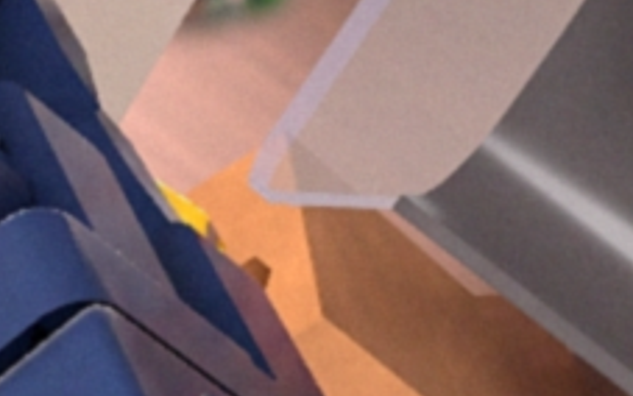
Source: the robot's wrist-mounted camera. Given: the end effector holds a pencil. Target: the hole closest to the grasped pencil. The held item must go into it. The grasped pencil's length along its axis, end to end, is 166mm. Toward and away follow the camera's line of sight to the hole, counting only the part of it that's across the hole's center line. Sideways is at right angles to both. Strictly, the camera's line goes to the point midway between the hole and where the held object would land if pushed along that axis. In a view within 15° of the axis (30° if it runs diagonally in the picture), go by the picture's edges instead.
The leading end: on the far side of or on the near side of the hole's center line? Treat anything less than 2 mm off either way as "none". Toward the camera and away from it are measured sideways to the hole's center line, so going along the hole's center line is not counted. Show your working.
Leading end at (221, 248), hole at (246, 284)
Gap along the axis ≈ 3.1 mm
Pushed straight in, it lands at (234, 258)
Its miss has a component of 25.6 px to the far side
Scale that way ≈ 4.45 px/mm
Offset = 25.6 / 4.45 = 5.8 mm
So: far side
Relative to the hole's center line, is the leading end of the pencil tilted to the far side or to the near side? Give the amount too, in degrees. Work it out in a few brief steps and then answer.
Leading end at (221, 248)
10 mm back along its center line: (192, 230)
If it were straight, that would be at (179, 215)
The difference has a component of 15.5 px to the near side
At about 4.36 px/mm, that's 15.5 / 4.36 = 3.6 mm
Its tail end leans asin(3.6 / 10) = 21° that way, so its leading end points to the far side
So: far side, 21°
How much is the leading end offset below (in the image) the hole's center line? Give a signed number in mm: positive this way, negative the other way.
-1.9
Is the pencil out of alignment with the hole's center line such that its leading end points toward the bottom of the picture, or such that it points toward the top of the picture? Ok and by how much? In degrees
up, 4°
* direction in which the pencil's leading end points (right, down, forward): [0.48, 0.26, 0.84]
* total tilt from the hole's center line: 21°
